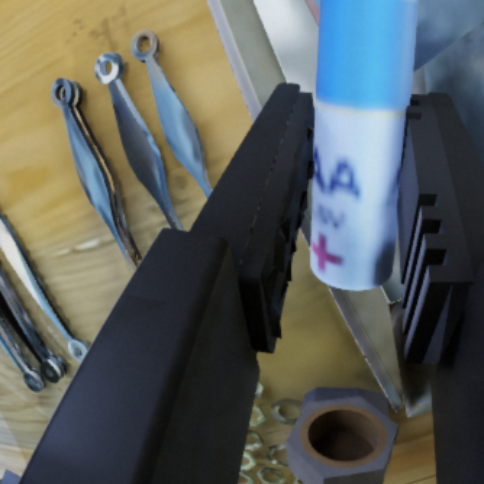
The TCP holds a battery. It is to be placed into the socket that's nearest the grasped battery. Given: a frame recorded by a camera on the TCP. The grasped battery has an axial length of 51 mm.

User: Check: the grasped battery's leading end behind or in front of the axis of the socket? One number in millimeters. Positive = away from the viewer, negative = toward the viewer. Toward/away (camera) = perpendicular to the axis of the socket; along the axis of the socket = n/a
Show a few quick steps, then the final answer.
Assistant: Leading end at (351, 271), socket at (343, 434)
Gap along the axis ≈ 54.4 mm
Pushed straight in, it lands at (342, 429)
Its miss has a component of 5.3 px away from the viewer
Scale that way ≈ 2.99 px/mm
Offset = 5.3 / 2.99 = 1.8 mm
Answer: 1.8
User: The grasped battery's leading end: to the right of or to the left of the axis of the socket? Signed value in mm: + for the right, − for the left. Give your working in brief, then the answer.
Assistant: Leading end at (351, 271), socket at (343, 434)
Gap along the axis ≈ 54.4 mm
Pushed straight in, it lands at (342, 429)
Its miss has a component of 1.7 px to the left
Scale that way ≈ 3.96 px/mm
Offset = 1.7 / 3.96 = 0.4 mm
Answer: -0.4
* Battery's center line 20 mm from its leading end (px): (358, 171)
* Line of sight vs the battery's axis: 55°
